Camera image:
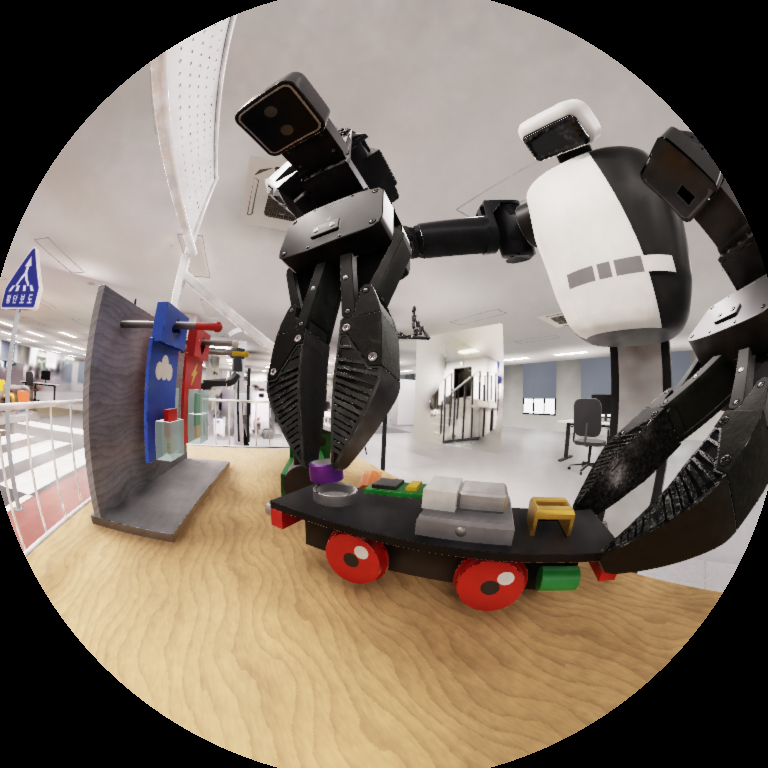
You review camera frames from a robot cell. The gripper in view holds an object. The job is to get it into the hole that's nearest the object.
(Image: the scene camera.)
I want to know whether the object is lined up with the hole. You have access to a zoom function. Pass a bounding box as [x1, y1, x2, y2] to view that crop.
[280, 440, 380, 540]
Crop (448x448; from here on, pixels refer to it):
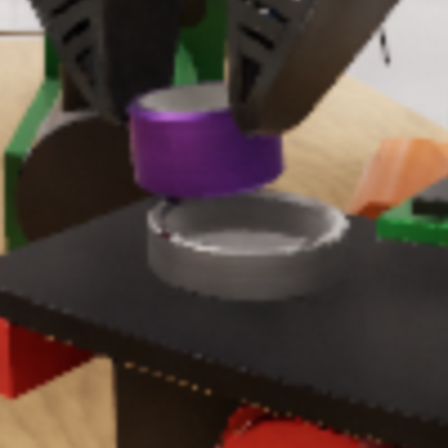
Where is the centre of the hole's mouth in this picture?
[248, 218]
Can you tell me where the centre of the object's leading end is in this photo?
[210, 177]
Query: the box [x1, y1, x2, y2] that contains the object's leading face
[136, 157, 285, 200]
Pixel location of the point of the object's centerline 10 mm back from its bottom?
[201, 97]
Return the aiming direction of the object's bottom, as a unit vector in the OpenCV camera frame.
[0.08, 1.00, -0.05]
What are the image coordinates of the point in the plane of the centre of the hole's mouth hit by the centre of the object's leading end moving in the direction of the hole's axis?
[210, 202]
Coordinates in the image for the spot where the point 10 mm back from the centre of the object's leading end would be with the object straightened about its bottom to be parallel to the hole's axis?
[211, 97]
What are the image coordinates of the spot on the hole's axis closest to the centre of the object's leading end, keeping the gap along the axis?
[248, 192]
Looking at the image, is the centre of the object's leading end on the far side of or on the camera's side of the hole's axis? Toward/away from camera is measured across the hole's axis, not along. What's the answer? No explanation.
Far side
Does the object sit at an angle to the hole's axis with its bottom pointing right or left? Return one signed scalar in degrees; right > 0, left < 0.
+6.7
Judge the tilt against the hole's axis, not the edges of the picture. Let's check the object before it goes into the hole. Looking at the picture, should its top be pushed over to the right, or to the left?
Right
